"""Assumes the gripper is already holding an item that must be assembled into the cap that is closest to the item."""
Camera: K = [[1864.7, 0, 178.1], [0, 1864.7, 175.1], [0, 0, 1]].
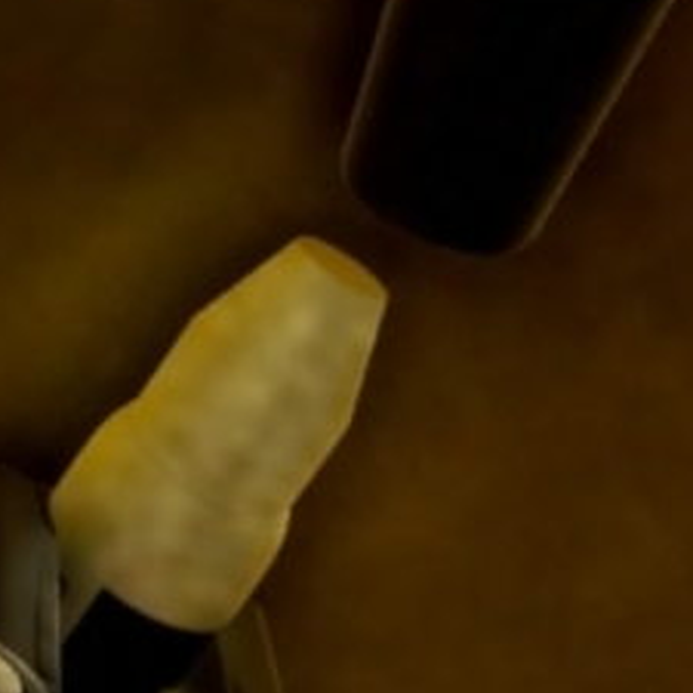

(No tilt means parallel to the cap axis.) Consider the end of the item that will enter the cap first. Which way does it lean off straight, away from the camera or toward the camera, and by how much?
Away from the camera, 12.9°
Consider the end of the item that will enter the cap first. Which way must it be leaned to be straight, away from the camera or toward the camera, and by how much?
Toward the camera, 12.9°
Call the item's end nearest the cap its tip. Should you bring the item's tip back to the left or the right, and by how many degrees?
The left, 12.0°
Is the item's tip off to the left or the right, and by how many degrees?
The right, 12.0°
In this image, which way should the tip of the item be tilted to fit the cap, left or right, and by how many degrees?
Left, 12.0 degrees
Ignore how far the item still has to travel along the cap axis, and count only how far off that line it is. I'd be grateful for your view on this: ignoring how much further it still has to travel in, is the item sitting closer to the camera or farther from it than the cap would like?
closer
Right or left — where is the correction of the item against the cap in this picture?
Right
